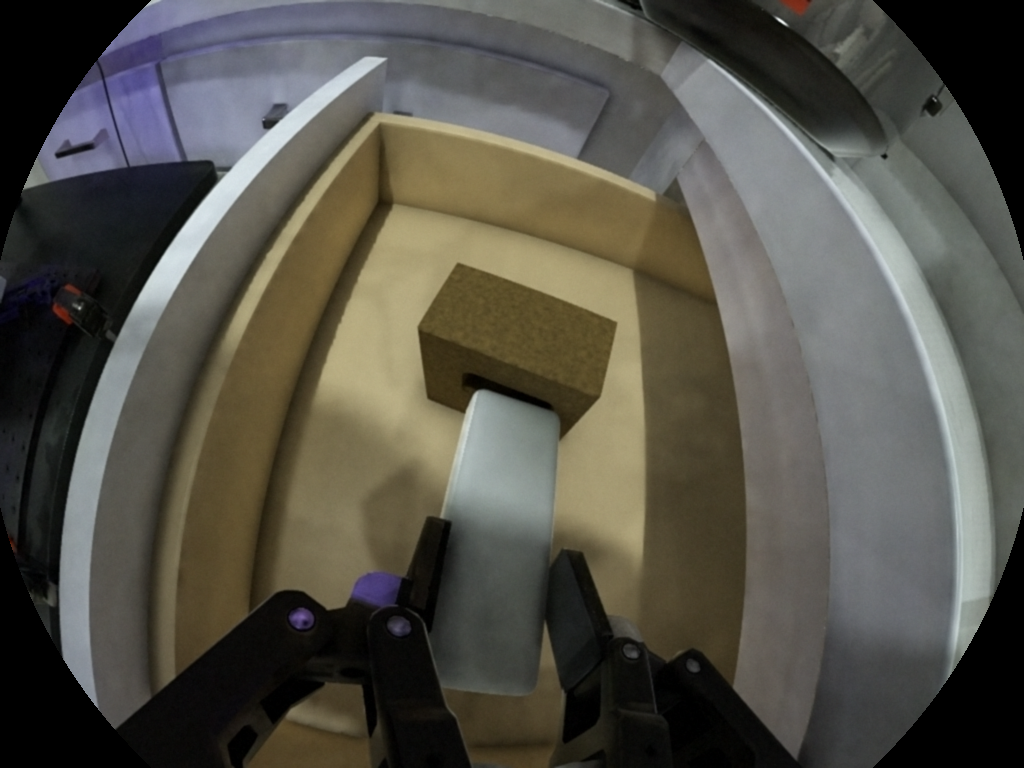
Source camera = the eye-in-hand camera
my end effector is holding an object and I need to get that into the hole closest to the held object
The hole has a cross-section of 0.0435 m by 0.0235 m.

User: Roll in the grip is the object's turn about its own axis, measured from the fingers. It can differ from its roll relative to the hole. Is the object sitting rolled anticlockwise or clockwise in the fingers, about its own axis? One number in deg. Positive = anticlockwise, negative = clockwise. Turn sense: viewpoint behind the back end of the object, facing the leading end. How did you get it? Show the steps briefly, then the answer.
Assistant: Across its leading end, its midline runs from (474, 396) to (551, 421)
Square in the fingers, that would run from (474, 396) to (551, 421)
So it's rolled about 0°
So: 0
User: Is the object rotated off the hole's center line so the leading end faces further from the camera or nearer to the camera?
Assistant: further
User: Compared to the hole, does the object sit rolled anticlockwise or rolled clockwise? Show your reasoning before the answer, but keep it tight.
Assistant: Across its leading end, its midline runs from (474, 396) to (551, 421)
Matched to the hole, that would run from (473, 399) to (553, 418)
So it's rolled about 7° clockwise
So: clockwise
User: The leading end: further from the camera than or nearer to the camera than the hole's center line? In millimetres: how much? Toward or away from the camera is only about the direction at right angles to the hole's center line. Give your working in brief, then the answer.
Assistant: Leading end at (514, 409), hole at (506, 398)
Gap along the axis ≈ 3.9 mm
Pushed straight in, it lands at (516, 401)
Its miss has a component of 0.8 px nearer to the camera
Scale that way ≈ 0.93 px/mm
Offset = 0.8 / 0.93 = 0.9 mm
So: 0.9 mm nearer
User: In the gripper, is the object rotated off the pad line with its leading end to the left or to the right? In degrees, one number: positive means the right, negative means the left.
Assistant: 0
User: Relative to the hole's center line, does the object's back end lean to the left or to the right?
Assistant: right
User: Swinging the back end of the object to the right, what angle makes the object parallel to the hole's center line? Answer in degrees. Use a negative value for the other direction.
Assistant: -9
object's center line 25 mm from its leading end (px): (506, 457)
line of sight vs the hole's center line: 65°
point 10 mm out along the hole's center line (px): (498, 417)
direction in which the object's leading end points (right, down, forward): [0.12, -0.73, 0.67]
